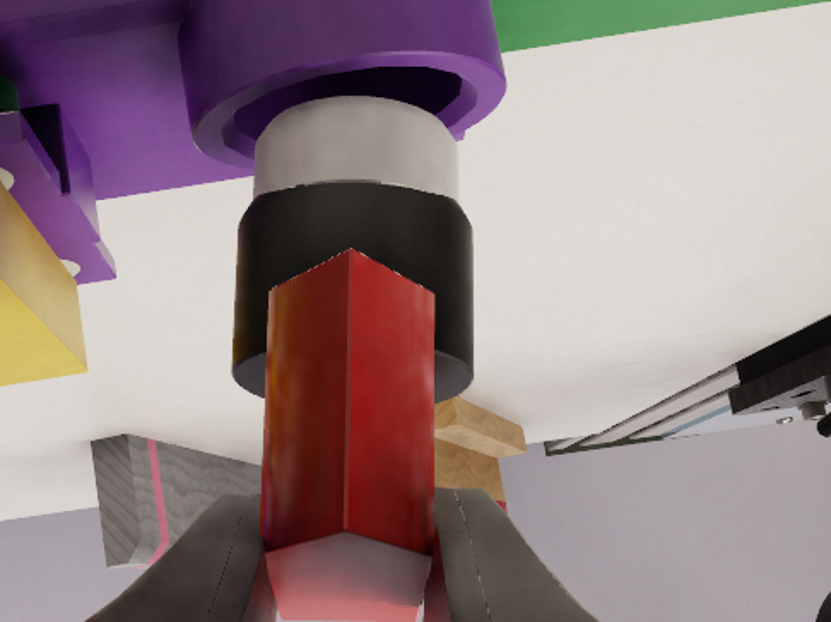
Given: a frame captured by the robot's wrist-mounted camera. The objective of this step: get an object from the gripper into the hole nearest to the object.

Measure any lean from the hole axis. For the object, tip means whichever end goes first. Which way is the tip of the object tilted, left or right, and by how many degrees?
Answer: Right, 10.0 degrees
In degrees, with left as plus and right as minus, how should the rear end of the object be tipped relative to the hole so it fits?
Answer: -10.0°
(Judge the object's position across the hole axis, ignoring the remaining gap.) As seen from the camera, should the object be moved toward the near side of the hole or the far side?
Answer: far
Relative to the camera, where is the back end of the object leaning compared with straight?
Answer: Toward the camera
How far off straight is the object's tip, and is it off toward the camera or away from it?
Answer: 7.8°, away from the camera
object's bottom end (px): [357, 136]
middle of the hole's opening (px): [350, 117]
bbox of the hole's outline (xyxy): [227, 69, 473, 160]
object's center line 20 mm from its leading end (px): [353, 318]
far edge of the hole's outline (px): [357, 155]
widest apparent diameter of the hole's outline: 250 px
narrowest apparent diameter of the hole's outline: 82 px
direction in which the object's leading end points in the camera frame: [0.01, -0.94, 0.33]
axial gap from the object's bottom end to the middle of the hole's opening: 3.6 mm
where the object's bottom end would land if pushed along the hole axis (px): [351, 103]
